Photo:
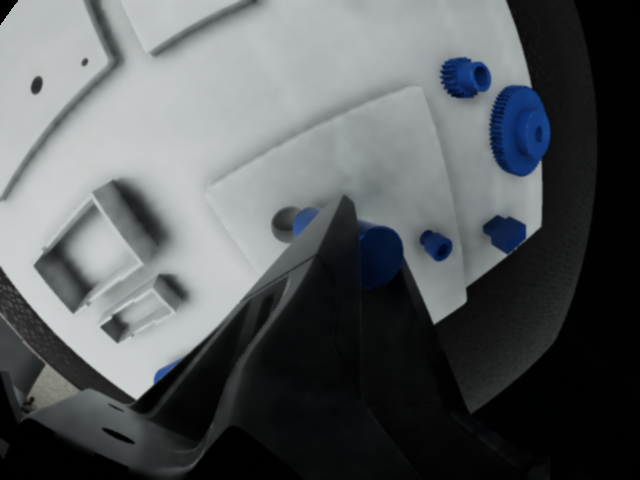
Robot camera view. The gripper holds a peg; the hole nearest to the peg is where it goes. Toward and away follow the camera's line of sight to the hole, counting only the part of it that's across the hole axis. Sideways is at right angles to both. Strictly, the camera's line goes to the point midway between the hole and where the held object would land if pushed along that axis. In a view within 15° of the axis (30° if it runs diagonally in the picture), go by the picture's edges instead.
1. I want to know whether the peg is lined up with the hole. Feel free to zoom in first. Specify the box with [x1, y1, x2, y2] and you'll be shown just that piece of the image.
[230, 150, 420, 340]
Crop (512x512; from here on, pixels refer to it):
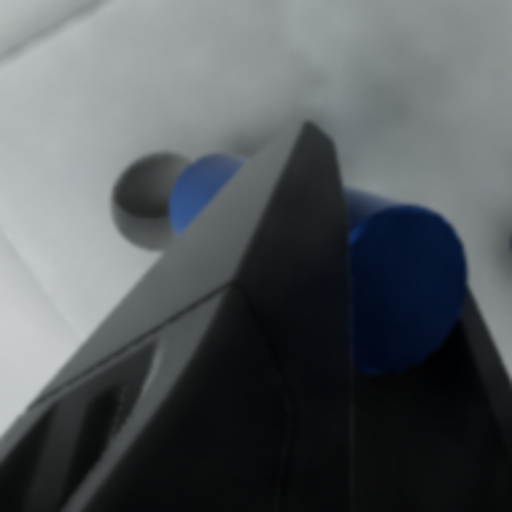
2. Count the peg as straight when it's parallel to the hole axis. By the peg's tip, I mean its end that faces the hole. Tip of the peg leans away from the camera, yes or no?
Yes
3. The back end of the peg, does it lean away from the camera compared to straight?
No
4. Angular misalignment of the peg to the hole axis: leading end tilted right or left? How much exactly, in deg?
12° left
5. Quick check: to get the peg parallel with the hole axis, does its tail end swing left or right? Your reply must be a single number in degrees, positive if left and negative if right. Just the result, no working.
12
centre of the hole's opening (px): (164, 203)
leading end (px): (218, 205)
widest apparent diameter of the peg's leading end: 106 px
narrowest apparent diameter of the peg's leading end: 97 px
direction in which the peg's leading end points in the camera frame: [-0.36, -0.21, 0.91]
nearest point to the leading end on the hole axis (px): (170, 219)
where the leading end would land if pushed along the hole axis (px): (210, 190)
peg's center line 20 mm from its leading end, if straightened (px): (252, 264)
